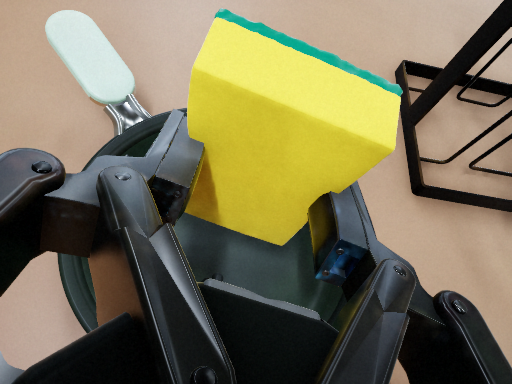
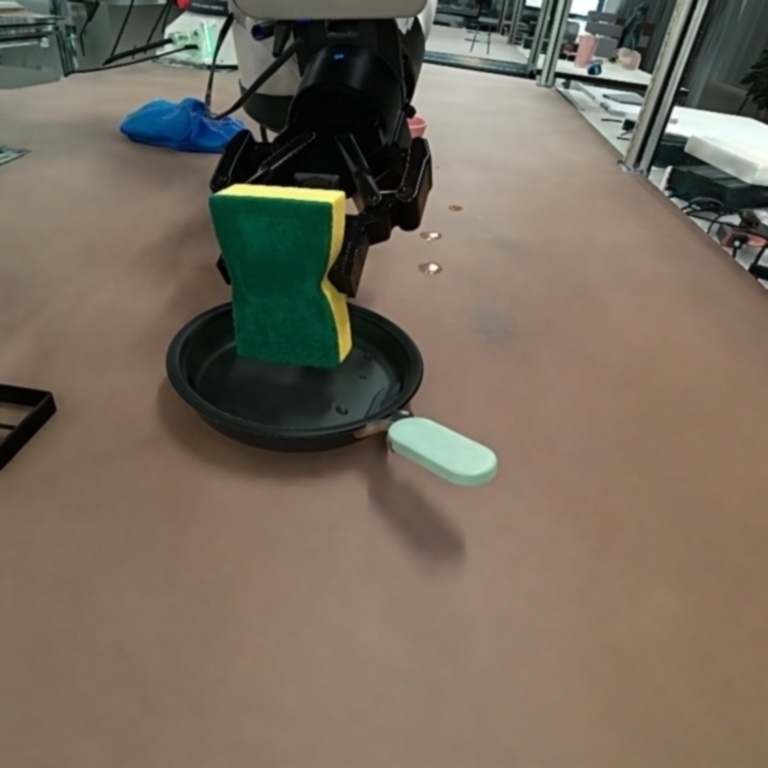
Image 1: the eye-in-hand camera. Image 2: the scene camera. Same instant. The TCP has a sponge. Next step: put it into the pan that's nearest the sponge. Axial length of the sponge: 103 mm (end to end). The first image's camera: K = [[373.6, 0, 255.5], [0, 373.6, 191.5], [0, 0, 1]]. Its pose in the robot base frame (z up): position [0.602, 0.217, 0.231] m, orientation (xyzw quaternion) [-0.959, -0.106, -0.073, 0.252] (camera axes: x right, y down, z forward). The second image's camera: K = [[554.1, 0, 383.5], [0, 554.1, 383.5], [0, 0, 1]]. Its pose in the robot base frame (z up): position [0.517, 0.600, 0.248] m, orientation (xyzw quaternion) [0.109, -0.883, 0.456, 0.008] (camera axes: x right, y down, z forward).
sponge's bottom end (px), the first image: (236, 207)
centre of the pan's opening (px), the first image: (224, 223)
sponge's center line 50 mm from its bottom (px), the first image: (266, 162)
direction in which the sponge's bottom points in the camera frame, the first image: [-0.30, 0.42, 0.85]
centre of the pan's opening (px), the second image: (300, 351)
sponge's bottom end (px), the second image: (289, 353)
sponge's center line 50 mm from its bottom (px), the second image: (281, 281)
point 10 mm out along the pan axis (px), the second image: (300, 339)
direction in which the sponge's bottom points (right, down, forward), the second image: [0.00, 0.83, 0.56]
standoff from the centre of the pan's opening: 3.4 mm
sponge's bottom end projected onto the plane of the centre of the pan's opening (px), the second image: (288, 358)
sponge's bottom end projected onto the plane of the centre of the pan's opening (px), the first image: (235, 209)
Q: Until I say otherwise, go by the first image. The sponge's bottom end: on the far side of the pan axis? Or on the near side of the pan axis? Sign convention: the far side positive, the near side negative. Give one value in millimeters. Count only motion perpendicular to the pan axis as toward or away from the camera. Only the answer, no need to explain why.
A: 10.2
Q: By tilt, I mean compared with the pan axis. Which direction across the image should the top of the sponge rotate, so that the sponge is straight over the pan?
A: Left
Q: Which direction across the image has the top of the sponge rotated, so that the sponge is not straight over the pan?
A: Right
